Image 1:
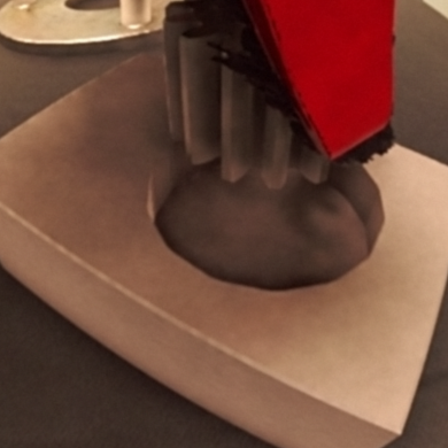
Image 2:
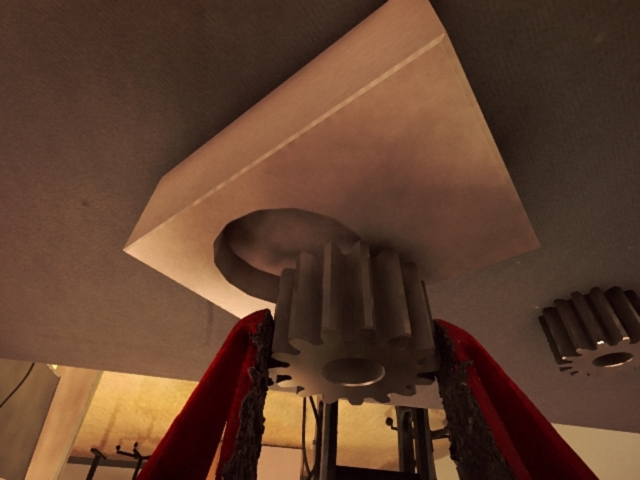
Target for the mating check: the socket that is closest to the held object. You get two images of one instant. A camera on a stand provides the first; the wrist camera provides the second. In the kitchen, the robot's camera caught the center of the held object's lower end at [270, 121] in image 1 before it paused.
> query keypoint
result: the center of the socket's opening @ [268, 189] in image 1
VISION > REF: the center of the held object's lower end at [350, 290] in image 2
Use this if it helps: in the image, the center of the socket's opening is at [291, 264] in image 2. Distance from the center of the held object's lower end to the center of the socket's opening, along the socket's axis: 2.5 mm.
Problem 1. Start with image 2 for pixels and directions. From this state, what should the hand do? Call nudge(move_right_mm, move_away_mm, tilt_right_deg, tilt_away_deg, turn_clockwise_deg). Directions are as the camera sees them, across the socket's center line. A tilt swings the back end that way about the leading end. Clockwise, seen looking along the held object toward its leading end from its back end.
nudge(-17.2, -7.8, 0, 3, 0)
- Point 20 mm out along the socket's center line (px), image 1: [283, 94]
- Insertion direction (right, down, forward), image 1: [-0.15, 0.70, 0.70]
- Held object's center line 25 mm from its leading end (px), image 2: [352, 372]
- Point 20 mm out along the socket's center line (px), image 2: [284, 329]
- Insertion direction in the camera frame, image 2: [0.04, -0.74, 0.67]
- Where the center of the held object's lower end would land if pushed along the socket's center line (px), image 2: [350, 283]
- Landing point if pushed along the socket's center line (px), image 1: [268, 130]
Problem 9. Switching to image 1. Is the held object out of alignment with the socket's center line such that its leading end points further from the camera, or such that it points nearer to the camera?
Further
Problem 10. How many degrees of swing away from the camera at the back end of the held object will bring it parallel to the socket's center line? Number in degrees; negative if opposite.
1.5
